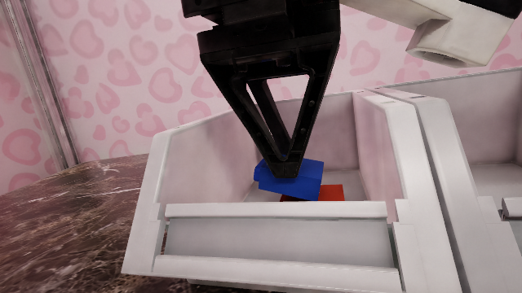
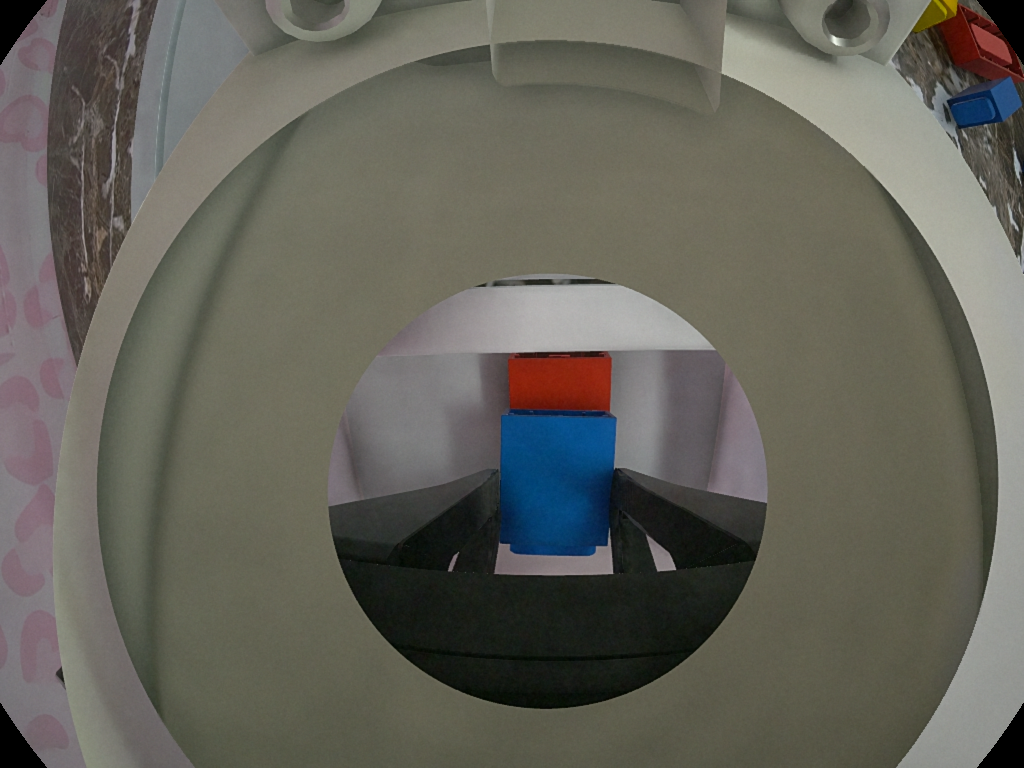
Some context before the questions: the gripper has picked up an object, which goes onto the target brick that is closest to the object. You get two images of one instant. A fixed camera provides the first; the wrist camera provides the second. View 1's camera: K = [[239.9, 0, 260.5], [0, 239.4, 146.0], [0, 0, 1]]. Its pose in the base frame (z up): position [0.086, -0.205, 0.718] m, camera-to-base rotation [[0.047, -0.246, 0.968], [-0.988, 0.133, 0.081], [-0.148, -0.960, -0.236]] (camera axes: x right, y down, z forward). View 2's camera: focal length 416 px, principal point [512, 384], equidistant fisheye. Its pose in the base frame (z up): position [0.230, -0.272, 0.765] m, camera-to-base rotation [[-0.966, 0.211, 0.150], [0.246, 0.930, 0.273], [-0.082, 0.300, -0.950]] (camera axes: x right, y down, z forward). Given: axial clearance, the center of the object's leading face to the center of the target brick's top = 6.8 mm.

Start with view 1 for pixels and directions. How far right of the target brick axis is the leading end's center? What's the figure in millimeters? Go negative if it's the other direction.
-14.7

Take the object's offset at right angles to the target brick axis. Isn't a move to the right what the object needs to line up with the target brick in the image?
Yes

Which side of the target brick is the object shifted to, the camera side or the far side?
The far side, 3.7 mm.

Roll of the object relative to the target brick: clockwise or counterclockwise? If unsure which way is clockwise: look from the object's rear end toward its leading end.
clockwise

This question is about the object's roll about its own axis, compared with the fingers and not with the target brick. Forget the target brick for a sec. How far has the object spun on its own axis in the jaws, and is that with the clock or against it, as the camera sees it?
2 degrees with the clock

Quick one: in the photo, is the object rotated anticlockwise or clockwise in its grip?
It's rotated clockwise in its grip.
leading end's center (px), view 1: [291, 185]
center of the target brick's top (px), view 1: [314, 194]
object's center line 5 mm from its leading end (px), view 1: [292, 178]
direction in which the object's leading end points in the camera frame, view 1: [-0.09, 0.95, 0.31]
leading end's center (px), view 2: [555, 469]
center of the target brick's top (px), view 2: [560, 417]
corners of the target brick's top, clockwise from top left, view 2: [507, 358], [613, 357], [607, 470], [511, 471]
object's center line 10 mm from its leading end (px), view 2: [556, 478]
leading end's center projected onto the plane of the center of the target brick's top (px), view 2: [555, 459]
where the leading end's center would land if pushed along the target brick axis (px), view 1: [292, 194]
